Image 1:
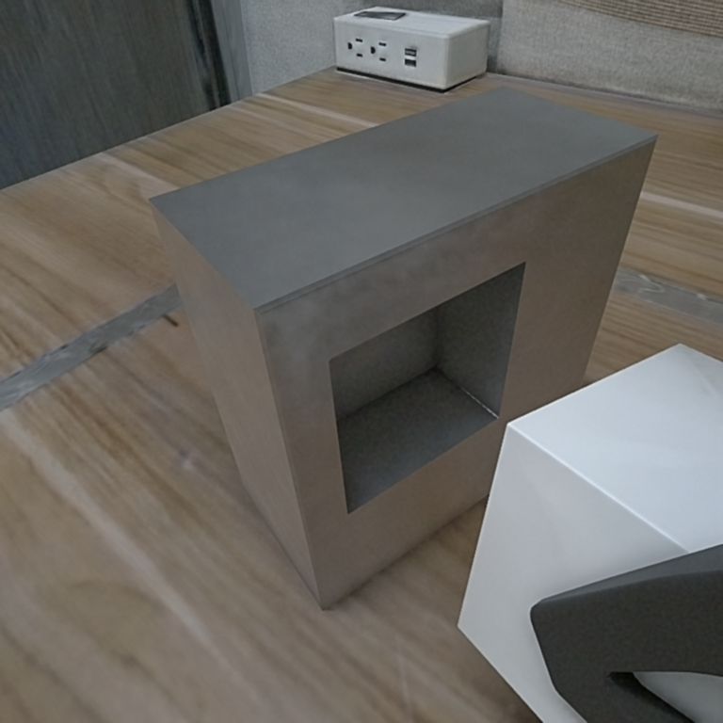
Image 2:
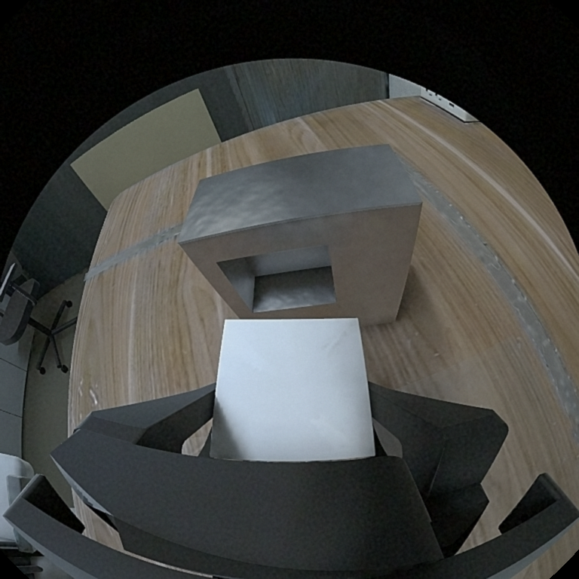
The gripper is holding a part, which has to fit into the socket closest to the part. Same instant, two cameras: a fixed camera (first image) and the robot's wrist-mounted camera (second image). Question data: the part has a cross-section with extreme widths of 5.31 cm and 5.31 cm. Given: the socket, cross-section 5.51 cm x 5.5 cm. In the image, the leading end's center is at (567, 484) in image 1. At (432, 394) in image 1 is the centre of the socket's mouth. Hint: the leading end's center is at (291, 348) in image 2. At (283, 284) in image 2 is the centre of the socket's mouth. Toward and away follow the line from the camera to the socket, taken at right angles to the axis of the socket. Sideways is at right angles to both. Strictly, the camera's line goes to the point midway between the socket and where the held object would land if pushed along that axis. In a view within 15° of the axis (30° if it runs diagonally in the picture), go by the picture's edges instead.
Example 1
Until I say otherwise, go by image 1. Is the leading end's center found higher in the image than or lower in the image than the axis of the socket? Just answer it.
higher
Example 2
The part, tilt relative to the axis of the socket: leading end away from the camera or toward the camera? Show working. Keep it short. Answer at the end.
If it were straight, the part would be seen about 75° from end-on
It's seen about 70° from end-on
Its rear end leans 75 - 70 = 5° toward the camera, so its leading end points away from the camera
So: away
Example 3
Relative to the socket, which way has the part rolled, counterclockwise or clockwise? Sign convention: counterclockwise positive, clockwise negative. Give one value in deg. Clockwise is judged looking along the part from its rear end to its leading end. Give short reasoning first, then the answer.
Across its leading end, its midline runs from (539, 568) to (604, 376)
Matched to the socket, that would run from (554, 556) to (585, 387)
So it's rolled about 12° clockwise
So: -12
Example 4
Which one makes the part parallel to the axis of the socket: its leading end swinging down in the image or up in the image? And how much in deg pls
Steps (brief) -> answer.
Leading end at (567, 484)
20 mm back along its center line: (658, 550)
If it were straight, that would be at (655, 556)
The difference has a component of 7.1 px up in the image
At about 5.46 px/mm, that's 7.1 / 5.46 = 1.3 mm
Its rear end leans asin(1.3 / 20) = 4° that way, so its leading end points down in the image
So: up, 4 deg
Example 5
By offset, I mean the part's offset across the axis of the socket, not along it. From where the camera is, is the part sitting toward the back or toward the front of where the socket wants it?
back
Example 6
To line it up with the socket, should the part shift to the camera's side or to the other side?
the camera's side
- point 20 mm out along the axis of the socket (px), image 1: (490, 445)
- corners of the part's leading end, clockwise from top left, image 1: (505, 422), (679, 341), (606, 522), (456, 626)
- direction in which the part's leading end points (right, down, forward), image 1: [-0.58, -0.45, 0.68]
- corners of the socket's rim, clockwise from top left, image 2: (215, 262), (327, 243), (336, 302), (252, 312)
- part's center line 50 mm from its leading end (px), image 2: (292, 456)
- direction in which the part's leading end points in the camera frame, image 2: [0.00, -0.79, 0.62]
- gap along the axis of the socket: 37.6 mm
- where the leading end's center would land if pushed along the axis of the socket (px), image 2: (290, 282)
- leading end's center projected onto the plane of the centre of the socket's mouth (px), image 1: (446, 383)
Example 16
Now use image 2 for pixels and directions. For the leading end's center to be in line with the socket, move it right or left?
left
